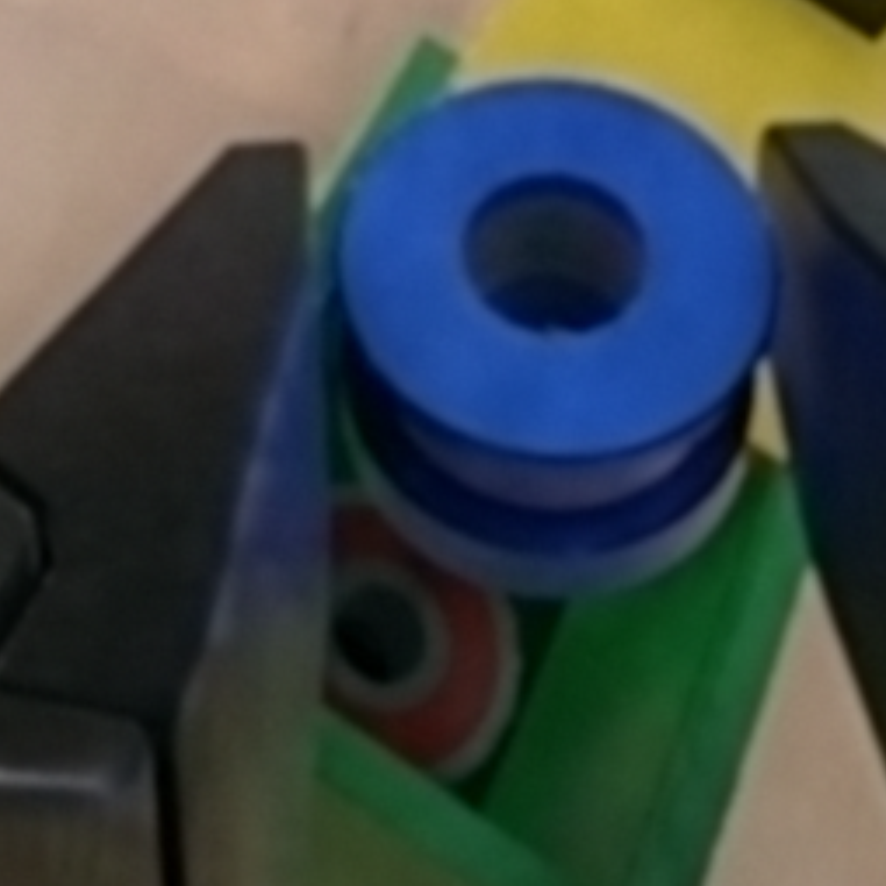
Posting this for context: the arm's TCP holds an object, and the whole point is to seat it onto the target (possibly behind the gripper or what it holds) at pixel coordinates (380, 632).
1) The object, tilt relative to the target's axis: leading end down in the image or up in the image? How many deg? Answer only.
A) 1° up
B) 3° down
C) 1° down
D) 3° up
B
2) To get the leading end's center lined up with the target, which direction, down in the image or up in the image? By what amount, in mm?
0.2 mm down
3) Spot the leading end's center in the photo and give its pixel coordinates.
[544, 402]
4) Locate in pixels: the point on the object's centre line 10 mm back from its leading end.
[551, 298]
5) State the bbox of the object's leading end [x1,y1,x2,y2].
[344, 229, 748, 599]
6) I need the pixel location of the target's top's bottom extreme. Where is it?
[385, 800]
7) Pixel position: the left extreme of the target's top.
[231, 613]
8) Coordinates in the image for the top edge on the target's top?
[376, 480]
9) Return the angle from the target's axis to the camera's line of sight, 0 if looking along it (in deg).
29
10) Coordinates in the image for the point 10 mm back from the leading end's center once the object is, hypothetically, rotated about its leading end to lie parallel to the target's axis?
[636, 314]
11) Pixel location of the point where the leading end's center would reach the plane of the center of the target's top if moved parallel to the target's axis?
[317, 620]
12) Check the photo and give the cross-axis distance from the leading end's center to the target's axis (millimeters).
4.1
